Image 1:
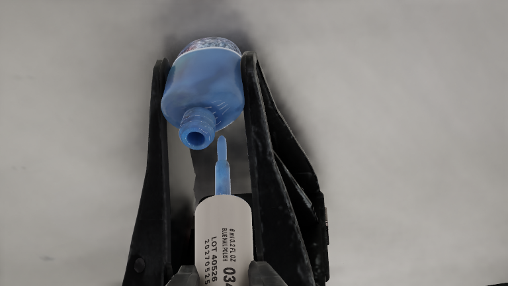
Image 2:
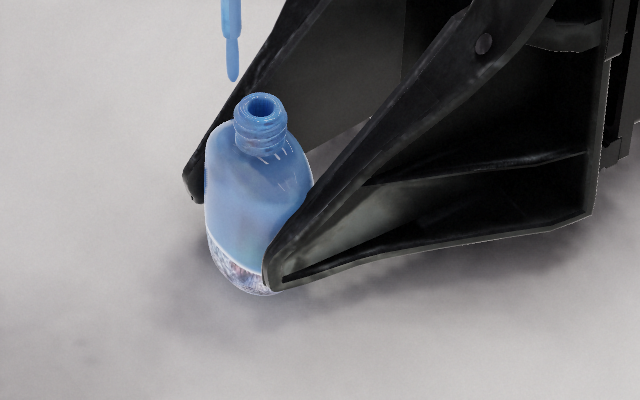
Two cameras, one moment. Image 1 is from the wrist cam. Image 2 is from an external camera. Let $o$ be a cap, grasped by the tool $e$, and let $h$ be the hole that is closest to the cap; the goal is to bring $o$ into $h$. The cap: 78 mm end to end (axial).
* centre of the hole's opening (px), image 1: (195, 138)
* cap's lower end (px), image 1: (221, 136)
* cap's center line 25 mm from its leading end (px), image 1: (222, 190)
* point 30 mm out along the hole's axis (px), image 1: (184, 202)
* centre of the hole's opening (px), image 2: (260, 107)
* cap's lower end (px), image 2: (233, 80)
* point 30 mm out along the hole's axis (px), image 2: (262, 9)
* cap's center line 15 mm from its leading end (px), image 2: (231, 28)
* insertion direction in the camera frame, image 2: [-0.03, 0.71, 0.70]
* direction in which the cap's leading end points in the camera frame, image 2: [0.00, 0.77, 0.64]
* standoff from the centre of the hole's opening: 2 mm
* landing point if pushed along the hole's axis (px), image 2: (233, 86)
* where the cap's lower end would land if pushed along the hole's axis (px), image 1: (222, 133)
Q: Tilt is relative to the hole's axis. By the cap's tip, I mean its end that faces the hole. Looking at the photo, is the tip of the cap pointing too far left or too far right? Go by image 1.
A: It's pointing too far left.
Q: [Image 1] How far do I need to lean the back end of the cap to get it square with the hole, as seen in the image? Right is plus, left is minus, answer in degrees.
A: -5°
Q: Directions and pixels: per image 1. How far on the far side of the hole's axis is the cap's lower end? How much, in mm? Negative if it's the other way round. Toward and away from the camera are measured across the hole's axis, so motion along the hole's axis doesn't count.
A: -4
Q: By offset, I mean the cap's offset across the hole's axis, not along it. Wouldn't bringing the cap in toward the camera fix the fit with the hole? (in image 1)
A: No
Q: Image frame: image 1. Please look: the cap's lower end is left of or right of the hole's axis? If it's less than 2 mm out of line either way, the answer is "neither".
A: right
